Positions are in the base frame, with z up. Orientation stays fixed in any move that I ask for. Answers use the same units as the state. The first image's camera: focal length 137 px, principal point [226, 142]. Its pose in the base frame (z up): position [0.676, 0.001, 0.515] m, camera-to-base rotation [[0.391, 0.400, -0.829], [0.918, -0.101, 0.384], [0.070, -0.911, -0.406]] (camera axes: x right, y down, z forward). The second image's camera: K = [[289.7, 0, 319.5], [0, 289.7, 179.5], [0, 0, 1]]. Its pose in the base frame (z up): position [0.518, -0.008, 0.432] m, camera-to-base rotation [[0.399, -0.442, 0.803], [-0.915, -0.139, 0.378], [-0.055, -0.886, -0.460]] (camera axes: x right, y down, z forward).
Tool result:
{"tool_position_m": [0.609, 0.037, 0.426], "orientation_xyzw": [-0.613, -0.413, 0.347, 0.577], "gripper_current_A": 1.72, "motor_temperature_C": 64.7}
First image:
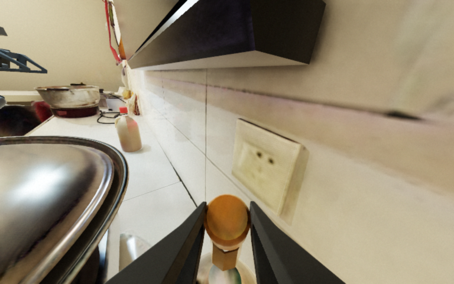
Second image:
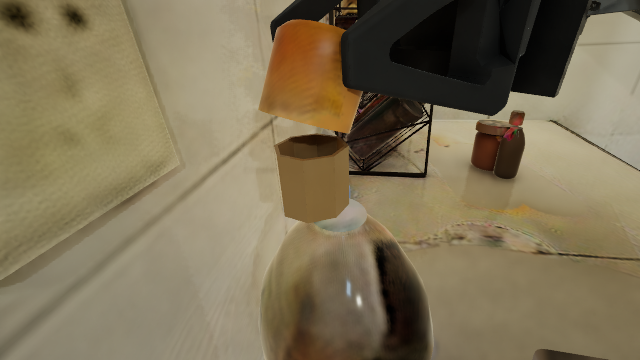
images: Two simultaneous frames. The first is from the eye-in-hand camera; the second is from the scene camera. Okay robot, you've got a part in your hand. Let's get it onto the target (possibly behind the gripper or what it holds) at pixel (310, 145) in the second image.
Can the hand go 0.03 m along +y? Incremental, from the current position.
[0.000, 0.030, 0.000]
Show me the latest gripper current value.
1.72 A
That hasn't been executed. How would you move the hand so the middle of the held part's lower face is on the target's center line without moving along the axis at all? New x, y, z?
[0.611, 0.036, 0.426]
